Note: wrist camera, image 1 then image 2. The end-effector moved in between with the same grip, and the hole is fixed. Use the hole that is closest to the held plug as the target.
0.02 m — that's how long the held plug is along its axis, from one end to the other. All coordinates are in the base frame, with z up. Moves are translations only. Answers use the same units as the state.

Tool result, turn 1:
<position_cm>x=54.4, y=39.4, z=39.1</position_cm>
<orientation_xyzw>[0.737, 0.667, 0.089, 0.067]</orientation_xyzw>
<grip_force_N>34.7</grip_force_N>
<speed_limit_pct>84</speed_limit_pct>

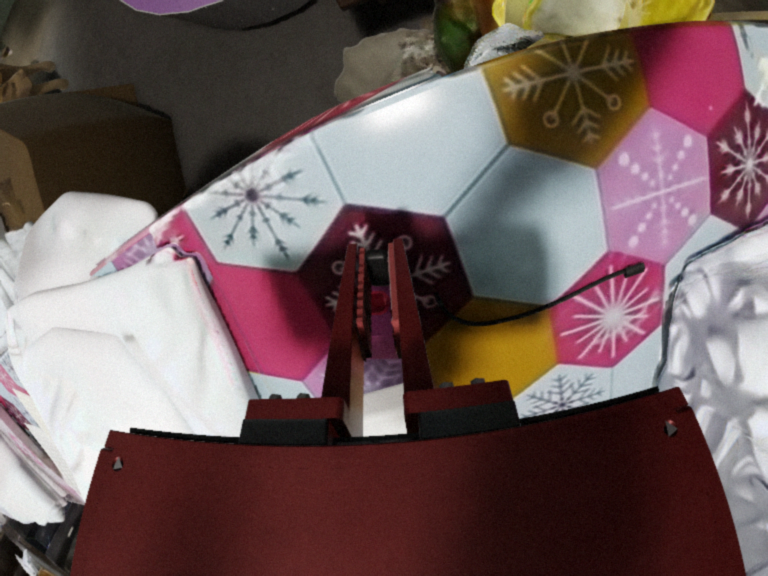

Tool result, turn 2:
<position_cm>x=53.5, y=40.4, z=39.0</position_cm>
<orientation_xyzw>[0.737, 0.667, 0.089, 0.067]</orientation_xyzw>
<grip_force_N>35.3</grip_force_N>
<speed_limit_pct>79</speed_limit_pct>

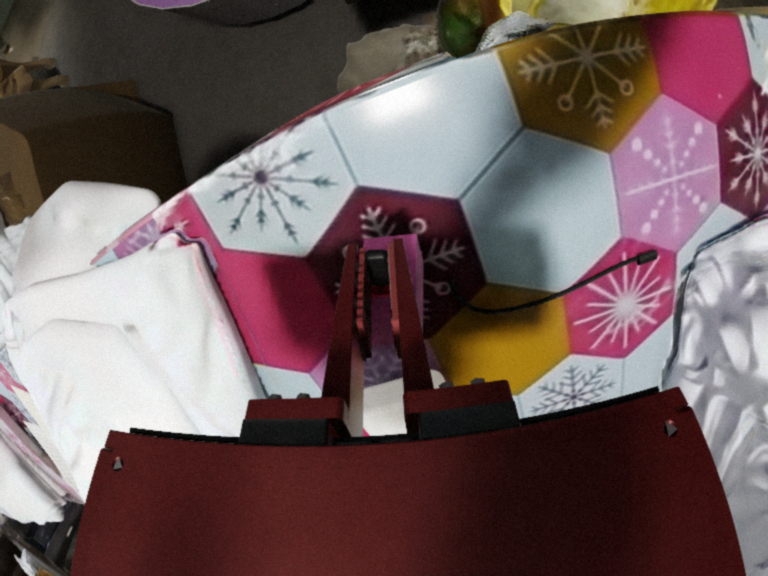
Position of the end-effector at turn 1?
x=54.4, y=39.4, z=39.1

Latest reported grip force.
35.3 N
